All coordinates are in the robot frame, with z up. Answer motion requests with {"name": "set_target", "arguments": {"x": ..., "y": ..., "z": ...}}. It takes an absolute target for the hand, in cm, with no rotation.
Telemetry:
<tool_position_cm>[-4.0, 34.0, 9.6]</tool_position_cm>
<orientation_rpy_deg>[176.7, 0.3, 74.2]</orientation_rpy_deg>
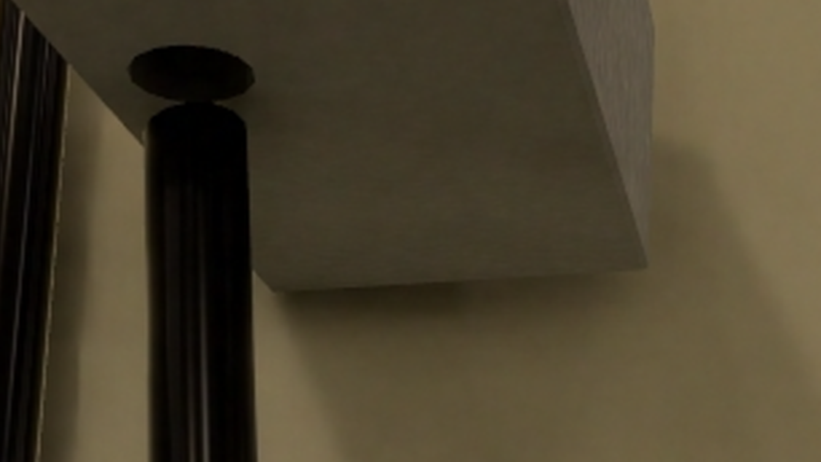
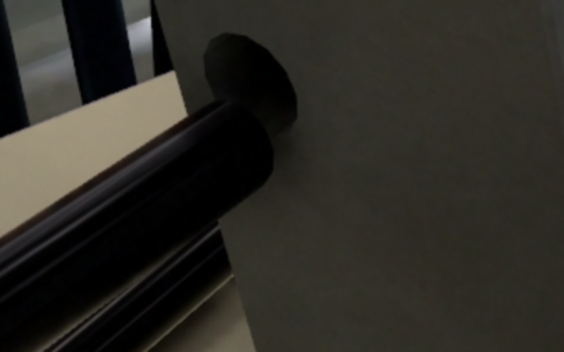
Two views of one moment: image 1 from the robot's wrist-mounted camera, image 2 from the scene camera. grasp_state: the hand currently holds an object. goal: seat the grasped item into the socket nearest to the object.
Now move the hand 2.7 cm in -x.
{"name": "set_target", "arguments": {"x": -6.7, "y": 34.0, "z": 9.6}}

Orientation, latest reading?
[176.7, 0.3, 74.2]
